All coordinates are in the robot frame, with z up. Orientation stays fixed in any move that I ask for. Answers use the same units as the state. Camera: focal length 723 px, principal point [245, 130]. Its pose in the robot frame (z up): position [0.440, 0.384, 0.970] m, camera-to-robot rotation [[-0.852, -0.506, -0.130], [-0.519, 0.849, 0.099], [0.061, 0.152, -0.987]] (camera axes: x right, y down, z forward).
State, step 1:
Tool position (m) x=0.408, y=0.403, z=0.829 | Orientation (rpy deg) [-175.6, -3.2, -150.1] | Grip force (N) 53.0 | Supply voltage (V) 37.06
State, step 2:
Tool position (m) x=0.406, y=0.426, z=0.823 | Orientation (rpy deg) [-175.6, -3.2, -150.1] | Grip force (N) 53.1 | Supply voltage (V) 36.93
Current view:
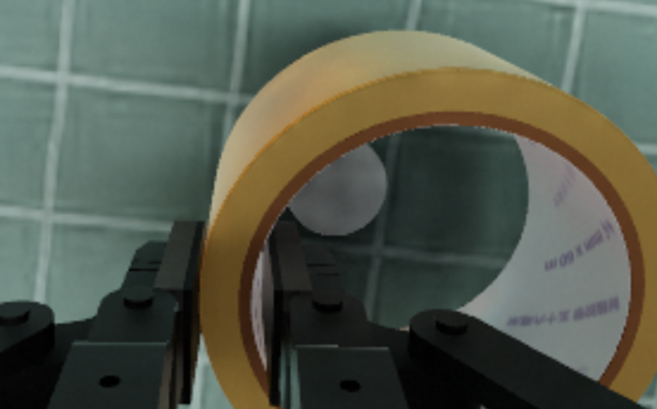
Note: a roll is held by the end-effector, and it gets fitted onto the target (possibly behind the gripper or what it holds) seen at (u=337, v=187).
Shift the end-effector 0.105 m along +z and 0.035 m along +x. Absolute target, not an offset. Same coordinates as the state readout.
x=0.441, y=0.426, z=0.928
